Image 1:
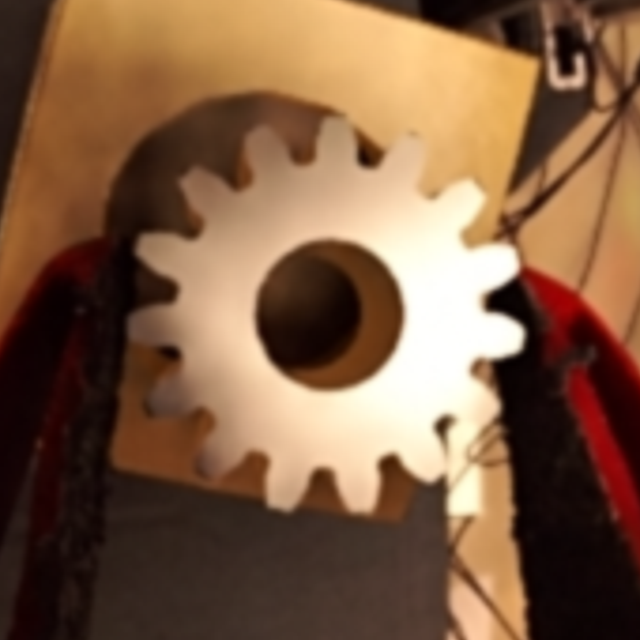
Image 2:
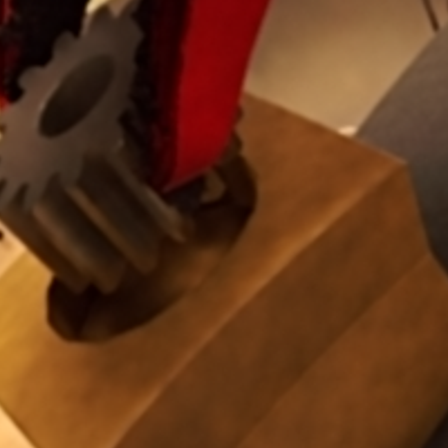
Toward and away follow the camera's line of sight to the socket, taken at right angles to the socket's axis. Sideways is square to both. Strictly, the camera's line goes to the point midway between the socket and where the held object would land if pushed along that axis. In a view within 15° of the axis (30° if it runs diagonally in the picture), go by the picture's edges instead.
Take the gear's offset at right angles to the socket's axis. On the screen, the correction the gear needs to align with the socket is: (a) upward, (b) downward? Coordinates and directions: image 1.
(a) upward

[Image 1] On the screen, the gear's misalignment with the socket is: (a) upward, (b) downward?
(b) downward

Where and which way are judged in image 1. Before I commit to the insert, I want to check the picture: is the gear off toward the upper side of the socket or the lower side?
It's off toward the lower side in the picture.

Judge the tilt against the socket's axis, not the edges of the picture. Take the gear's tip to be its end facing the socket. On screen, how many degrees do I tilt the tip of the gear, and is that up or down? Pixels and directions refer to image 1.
13°, up

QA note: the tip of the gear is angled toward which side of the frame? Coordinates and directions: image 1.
Right

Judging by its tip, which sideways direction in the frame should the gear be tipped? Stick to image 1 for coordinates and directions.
Left

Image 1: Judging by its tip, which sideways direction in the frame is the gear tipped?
Right

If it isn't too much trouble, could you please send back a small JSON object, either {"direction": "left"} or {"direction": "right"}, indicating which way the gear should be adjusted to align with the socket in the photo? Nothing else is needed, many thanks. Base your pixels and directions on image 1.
{"direction": "left"}

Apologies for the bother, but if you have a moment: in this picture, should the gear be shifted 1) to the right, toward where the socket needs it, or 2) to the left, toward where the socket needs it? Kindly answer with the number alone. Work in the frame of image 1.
2
